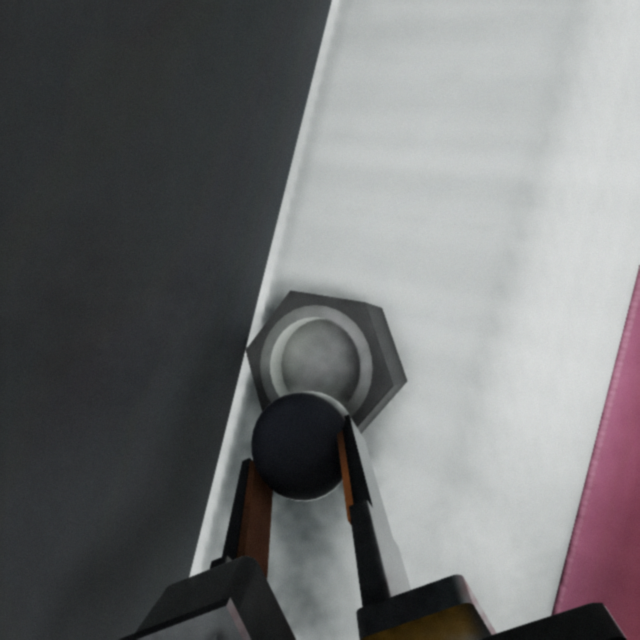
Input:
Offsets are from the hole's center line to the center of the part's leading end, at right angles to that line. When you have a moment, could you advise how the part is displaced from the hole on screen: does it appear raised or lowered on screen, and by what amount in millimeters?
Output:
Lowered, 33 mm

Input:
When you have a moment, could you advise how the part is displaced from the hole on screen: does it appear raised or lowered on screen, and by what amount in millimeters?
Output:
Lowered, 33 mm

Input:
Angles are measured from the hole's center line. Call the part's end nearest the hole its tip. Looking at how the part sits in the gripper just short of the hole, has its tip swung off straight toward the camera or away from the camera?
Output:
Its tip has swung 11° away from the camera.
